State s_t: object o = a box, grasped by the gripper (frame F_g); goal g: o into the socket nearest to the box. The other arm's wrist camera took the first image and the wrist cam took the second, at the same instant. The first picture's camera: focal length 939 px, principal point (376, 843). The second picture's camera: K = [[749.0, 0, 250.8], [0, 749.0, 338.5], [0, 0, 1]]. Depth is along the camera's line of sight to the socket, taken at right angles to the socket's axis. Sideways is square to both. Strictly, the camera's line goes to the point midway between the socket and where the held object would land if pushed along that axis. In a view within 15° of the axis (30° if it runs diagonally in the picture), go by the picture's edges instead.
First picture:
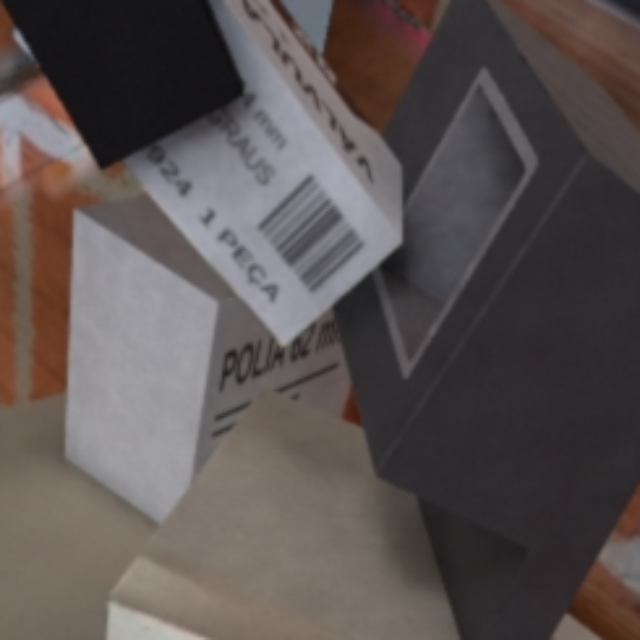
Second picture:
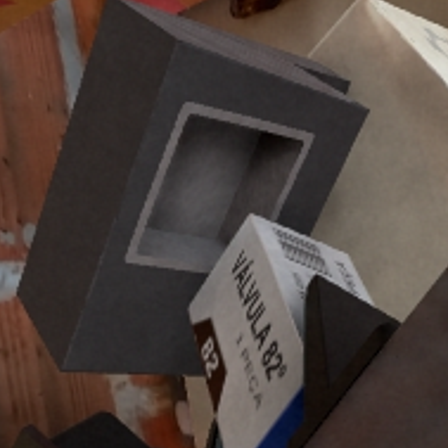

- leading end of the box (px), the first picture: (343, 258)
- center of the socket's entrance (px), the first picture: (444, 224)
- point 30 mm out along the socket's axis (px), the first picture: (315, 138)
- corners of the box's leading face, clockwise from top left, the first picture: (291, 268), (403, 166), (405, 245), (282, 350)
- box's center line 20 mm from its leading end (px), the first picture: (281, 178)
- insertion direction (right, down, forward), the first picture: [0.83, 0.19, 0.52]
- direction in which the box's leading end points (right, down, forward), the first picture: [0.63, 0.44, 0.65]
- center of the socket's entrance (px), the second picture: (221, 196)
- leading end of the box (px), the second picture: (267, 281)
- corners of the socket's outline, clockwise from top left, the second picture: (189, 107), (304, 141), (247, 270), (134, 254)
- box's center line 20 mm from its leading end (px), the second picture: (281, 320)
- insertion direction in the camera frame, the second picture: [-0.50, -0.56, 0.66]
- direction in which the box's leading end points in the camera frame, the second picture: [-0.18, -0.59, 0.79]
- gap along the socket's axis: 7.9 mm
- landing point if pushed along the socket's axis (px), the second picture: (254, 268)
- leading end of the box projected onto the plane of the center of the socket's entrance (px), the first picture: (373, 275)

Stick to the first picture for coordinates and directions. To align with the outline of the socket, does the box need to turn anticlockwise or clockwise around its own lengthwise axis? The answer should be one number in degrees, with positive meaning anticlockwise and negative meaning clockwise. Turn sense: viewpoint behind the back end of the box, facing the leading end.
6

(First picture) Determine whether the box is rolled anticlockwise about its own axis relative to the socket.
no

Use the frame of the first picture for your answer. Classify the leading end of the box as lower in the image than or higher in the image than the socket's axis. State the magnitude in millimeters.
15.3 mm lower

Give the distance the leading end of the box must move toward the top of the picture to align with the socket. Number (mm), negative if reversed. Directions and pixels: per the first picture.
15.3

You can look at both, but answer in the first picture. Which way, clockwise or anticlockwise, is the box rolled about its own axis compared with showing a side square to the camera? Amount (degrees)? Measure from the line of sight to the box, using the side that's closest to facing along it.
17 degrees clockwise

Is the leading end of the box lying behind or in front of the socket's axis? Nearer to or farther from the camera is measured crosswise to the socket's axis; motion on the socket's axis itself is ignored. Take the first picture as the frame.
behind

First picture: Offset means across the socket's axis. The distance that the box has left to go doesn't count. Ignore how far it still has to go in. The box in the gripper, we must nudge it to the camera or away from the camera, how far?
To the camera, 24.6 mm.

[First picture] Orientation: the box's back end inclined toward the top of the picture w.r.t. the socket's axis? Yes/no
yes

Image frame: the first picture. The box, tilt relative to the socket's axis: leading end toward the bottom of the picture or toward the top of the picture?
down

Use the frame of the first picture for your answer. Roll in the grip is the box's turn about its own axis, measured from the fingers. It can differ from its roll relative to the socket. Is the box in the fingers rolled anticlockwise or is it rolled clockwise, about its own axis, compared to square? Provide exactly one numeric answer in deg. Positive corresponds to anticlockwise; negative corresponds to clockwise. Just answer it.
-1

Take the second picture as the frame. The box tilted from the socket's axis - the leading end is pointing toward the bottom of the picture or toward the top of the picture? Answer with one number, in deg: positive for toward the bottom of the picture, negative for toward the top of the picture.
-14
